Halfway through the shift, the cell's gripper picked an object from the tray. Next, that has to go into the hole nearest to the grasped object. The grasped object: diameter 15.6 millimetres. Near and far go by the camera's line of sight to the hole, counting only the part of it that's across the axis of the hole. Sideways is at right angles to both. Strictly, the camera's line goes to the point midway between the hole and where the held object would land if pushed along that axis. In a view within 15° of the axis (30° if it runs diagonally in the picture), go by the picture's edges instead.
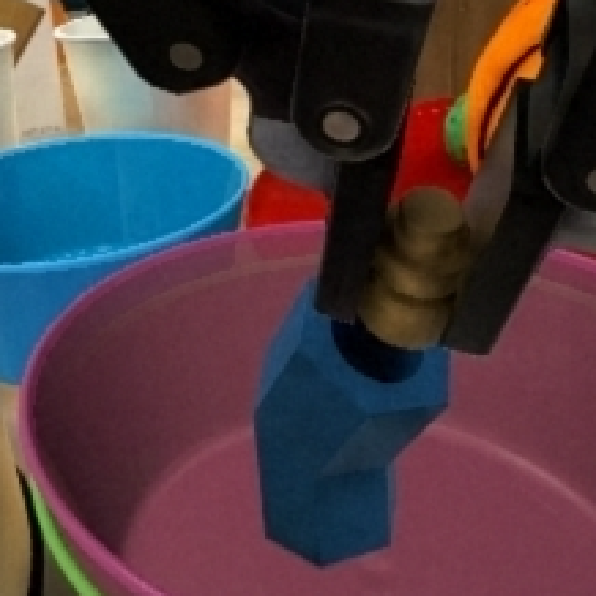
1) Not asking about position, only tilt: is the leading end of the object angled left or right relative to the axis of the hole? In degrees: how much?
Right, 10.9°

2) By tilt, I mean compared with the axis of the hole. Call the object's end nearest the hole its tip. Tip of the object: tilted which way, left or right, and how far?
10.9° to the right

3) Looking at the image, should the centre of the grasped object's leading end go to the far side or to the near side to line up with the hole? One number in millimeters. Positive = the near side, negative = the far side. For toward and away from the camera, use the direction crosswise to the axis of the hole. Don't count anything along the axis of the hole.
-3.2

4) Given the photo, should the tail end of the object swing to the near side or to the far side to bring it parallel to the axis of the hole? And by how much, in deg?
Far side, 10.8°
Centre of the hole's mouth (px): (377, 337)
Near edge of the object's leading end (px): (379, 340)
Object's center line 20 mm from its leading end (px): (427, 228)
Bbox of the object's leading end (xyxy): [354, 262, 457, 350]
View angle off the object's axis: 33.2°
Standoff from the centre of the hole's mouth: 14.3 mm
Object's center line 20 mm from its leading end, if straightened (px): (465, 228)
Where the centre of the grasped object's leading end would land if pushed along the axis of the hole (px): (369, 349)
